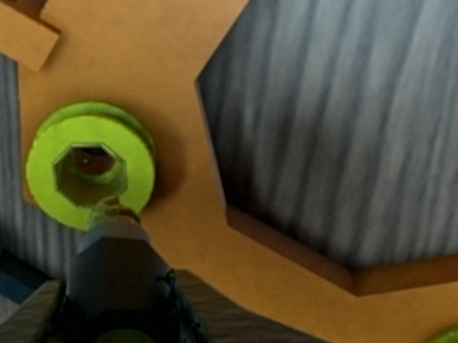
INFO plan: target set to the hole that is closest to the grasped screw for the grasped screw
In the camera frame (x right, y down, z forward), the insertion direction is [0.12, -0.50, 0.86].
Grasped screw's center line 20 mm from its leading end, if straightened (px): (106, 264)
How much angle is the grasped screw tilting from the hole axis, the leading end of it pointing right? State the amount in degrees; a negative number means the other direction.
-6
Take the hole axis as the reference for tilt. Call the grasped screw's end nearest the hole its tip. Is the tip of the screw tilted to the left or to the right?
The tip is tilted to the left.
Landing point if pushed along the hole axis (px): (122, 162)
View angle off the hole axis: 28°
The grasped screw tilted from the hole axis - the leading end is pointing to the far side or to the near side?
Far side
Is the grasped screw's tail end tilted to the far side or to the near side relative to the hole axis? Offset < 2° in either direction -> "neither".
Near side
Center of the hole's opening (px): (89, 176)
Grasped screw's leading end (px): (113, 217)
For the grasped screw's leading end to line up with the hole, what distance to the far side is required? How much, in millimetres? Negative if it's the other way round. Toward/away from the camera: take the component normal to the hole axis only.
+6.0
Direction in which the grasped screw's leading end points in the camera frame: [0.01, -0.46, 0.89]
